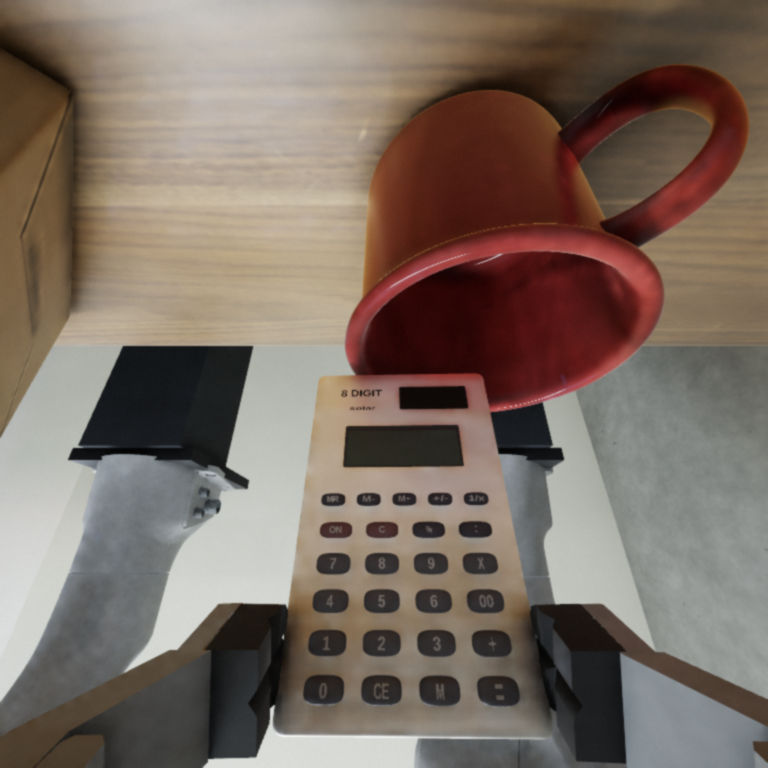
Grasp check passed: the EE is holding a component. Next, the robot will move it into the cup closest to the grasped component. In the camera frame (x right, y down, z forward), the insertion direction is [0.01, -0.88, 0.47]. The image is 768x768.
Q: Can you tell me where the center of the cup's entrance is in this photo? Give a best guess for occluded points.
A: [488, 359]
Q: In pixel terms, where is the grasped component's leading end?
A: [401, 377]
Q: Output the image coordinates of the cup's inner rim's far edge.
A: [481, 410]
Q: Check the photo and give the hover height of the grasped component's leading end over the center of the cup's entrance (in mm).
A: 0.6 mm
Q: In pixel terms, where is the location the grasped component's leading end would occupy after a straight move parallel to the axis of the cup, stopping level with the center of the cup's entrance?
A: [401, 376]
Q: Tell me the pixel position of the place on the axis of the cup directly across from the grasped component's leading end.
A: [488, 360]
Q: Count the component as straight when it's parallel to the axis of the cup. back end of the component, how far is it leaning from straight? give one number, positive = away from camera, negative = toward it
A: -6°
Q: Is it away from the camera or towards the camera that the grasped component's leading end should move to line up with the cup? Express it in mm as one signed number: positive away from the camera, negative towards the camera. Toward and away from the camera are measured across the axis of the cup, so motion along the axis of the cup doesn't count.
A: -5.7
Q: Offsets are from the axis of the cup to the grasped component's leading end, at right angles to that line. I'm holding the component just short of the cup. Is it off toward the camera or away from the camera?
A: It's off away from the camera.
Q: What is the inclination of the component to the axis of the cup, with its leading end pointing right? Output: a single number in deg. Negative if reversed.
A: 0
